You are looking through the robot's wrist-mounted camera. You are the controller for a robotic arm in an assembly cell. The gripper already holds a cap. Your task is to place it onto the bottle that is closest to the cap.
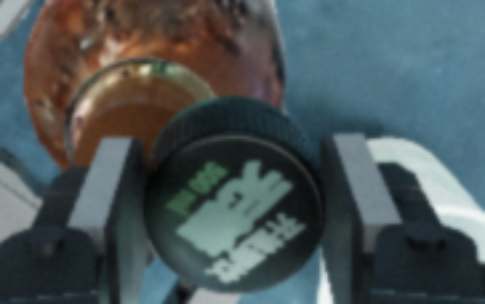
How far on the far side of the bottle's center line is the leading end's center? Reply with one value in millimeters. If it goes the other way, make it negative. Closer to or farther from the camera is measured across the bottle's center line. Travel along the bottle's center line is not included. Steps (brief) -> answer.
Leading end at (232, 175), bottle at (140, 166)
Gap along the axis ≈ 3.7 mm
Pushed straight on, it lands at (231, 167)
Its miss has a component of 9.4 px nearer to the camera
Scale that way ≈ 4.98 px/mm
Offset = 9.4 / 4.98 = 1.9 mm
Answer: -1.9
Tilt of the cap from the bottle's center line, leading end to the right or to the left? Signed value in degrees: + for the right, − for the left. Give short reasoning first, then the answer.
Leading end at (232, 175)
10 mm back along its center line: (232, 199)
If it were straight, that would be at (232, 199)
The difference has a component of 0.0 px to the right
At about 5.87 px/mm, that's 0.0 / 5.87 = 0.0 mm
Its back end leans asin(0.0 / 10) = 0° that way
Answer: 0
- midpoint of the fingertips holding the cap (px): (232, 204)
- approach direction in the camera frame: [0.05, -0.29, 0.96]
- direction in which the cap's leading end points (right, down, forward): [0.05, -0.29, 0.96]
